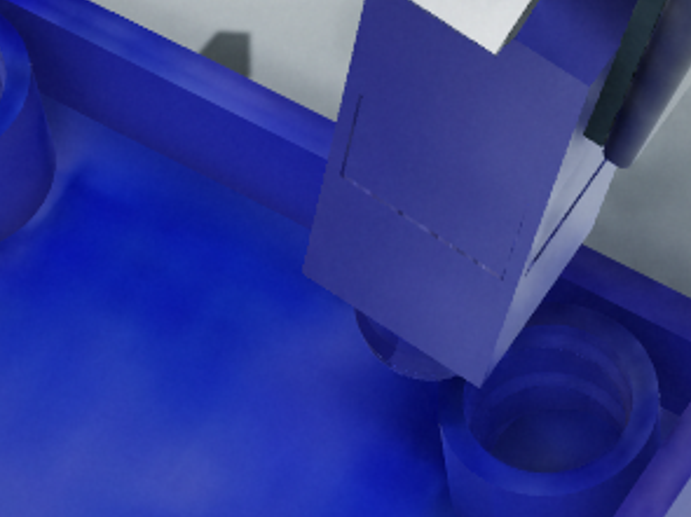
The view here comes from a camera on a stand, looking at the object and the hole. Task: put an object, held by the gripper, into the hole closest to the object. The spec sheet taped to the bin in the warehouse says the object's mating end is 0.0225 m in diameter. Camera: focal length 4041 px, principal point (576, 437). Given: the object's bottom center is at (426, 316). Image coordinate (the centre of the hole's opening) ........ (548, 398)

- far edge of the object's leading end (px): (421, 251)
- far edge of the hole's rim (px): (538, 324)
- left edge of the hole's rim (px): (462, 408)
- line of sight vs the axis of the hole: 29.5 degrees
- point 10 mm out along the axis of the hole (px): (544, 364)
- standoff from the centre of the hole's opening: 8 mm
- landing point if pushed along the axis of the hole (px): (430, 343)
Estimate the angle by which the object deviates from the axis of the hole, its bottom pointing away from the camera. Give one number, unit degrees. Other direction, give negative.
10.0
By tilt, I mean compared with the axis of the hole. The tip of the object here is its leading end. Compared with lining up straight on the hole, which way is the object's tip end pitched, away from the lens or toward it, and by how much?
Away from the lens, 10.0°
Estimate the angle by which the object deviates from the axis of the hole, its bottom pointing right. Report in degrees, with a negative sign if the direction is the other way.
-10.0
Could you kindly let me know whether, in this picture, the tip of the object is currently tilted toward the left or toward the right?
The tip is tilted toward the left.
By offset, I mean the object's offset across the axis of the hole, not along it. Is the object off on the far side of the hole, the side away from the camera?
Yes
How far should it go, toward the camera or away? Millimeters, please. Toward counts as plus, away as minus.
+12 mm
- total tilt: 14.1 degrees
